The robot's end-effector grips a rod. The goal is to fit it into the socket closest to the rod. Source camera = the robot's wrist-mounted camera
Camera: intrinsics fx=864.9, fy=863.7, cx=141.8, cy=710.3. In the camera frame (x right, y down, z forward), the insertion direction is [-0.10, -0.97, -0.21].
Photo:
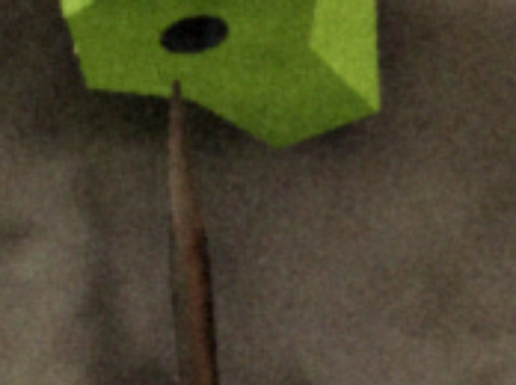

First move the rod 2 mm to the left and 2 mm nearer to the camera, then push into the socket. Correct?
No. That move goes the wrong way. Shift the rod 2 mm to the right and 2 mm nearer to the camera. Then guide it straight in.
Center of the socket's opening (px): (194, 35)
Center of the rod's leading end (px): (175, 82)
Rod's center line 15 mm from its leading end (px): (188, 249)
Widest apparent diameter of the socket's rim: 60 px
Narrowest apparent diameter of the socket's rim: 32 px
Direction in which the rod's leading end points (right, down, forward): [-0.09, -0.98, -0.20]
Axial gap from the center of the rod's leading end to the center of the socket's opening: 3 mm
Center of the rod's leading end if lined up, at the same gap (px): (196, 68)
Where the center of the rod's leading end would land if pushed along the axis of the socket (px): (172, 49)
